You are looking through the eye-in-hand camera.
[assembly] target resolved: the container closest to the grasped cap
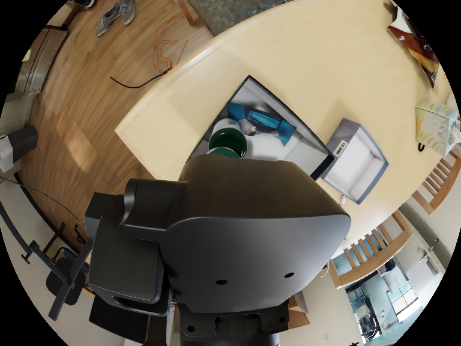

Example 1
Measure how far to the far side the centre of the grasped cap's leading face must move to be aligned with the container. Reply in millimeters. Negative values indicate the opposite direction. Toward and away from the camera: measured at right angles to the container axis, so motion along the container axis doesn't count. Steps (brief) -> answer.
Leading end at (221, 165), container at (227, 154)
Gap along the axis ≈ 20.2 mm
Pushed straight on, it lands at (221, 157)
Its miss has a component of 3.5 px to the far side
Scale that way ≈ 0.82 px/mm
Offset = 3.5 / 0.82 = 4.3 mm
Final answer: -4.3
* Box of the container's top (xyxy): [214, 141, 241, 167]
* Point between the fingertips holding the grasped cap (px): (220, 161)
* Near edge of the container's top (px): (228, 141)
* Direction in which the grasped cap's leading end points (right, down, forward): [-0.13, -0.29, 0.95]
